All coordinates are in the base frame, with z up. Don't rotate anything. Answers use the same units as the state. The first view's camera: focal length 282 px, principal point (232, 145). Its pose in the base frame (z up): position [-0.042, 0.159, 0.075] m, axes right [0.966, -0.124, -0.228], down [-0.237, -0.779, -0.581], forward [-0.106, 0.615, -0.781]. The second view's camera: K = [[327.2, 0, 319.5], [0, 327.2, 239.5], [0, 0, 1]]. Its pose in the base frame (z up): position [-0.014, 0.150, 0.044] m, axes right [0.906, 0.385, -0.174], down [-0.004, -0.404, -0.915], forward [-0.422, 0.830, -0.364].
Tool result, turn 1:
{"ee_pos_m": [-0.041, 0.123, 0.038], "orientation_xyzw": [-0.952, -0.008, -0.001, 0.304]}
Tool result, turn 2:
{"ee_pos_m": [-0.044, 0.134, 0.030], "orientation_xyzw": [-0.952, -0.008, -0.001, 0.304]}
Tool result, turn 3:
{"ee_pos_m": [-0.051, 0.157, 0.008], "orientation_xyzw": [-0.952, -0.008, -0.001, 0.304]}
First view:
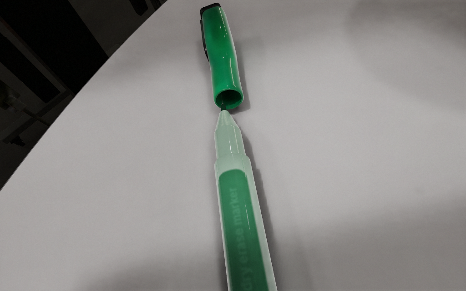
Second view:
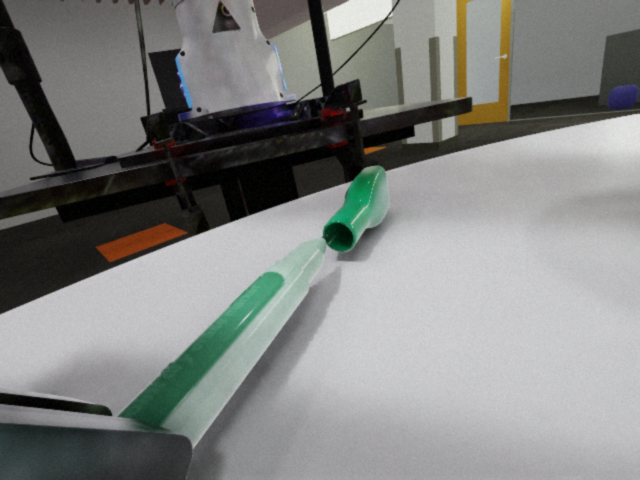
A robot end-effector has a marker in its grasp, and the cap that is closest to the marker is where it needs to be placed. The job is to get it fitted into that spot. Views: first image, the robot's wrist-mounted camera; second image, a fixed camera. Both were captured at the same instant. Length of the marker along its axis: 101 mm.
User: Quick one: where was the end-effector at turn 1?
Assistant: [-0.041, 0.123, 0.038]
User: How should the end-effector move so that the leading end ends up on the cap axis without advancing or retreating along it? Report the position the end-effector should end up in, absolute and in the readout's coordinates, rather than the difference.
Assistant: [-0.049, 0.157, 0.006]
